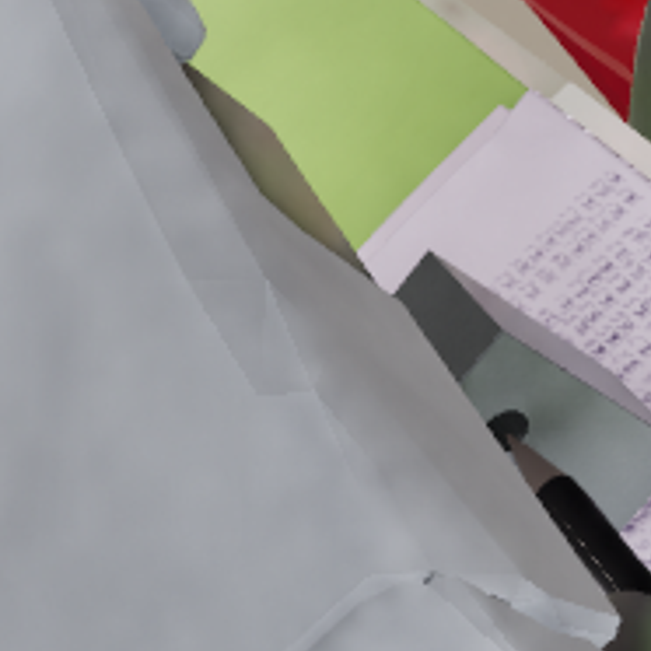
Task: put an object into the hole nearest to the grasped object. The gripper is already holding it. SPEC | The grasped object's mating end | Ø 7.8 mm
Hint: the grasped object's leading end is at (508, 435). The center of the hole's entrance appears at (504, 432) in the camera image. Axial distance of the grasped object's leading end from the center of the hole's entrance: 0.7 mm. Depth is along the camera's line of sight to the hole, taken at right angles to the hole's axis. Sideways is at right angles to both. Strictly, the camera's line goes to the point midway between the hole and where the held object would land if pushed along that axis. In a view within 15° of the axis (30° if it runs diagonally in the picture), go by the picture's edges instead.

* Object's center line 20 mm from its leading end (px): (567, 508)
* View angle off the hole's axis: 46°
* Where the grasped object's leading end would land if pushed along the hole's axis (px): (506, 433)
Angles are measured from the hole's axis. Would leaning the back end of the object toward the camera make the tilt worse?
No
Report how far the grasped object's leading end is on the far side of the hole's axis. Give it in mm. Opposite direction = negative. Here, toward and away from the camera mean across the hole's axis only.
0.4
